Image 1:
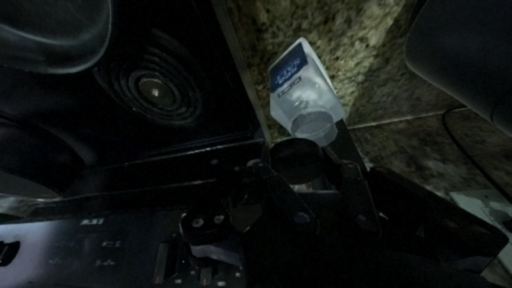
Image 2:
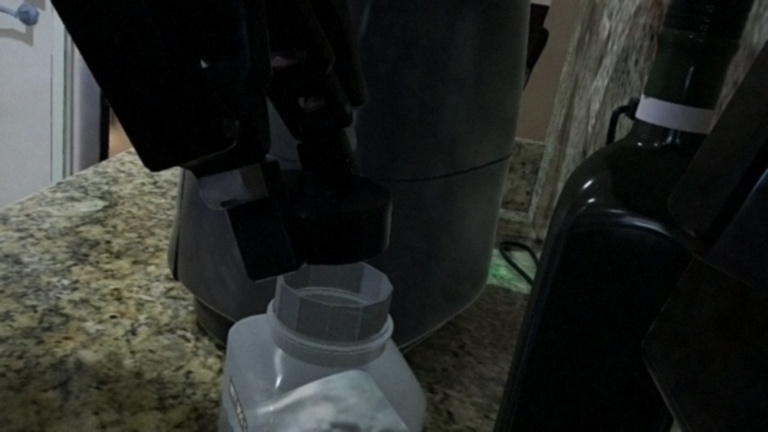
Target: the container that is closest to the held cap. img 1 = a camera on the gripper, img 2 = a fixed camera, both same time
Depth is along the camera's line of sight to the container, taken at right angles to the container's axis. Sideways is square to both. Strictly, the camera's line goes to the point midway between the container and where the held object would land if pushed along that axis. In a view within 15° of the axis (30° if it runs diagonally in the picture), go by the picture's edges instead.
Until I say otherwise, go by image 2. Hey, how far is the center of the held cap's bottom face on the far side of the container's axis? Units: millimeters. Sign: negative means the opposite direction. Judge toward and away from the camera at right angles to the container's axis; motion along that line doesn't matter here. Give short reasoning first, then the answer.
Image 2: leading end at (315, 236), container at (336, 278)
Image 1: leading end at (294, 156), container at (314, 136)
Let g be the gap along the axis, d the offset away from image 2's camera, and s the offset to the right in image 2
s ≈ -10.6 mm
In image 2 it looks 14.5 mm out along the axis: 0.91 g + 0.42 d + 0.01 s = 14.5
In image 1 it looks -24.1 mm across the axis (right is positive): 1.0 d - 0.02 s = -24.1
Solving: g = 27.3 mm, d = -24.3 mm
So: -24.3
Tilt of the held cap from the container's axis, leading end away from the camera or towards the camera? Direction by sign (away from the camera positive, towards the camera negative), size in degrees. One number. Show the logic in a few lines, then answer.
If it were straight, the held cap would be seen about 68° from end-on
It's seen about 69° from end-on
Its tail end leans 69 - 68 = 1° away from the camera, so its leading end points towards the camera
So: -1
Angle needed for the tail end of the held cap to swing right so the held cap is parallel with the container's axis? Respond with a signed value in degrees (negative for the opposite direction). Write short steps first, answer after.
Leading end at (315, 236)
10 mm back along its center line: (317, 211)
If it were straight, that would be at (319, 212)
The difference has a component of 1.9 px left
At about 2.69 px/mm, that's 1.9 / 2.69 = 0.7 mm
Its tail end leans asin(0.7 / 10) = 4° that way, so its leading end points right
So: 4
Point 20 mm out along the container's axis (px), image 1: (318, 150)
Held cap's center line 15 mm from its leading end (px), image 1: (295, 168)
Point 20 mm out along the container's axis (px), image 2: (343, 235)
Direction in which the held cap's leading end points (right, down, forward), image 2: [-0.10, 0.94, 0.32]
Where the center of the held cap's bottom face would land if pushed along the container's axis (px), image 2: (306, 301)
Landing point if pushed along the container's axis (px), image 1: (291, 136)
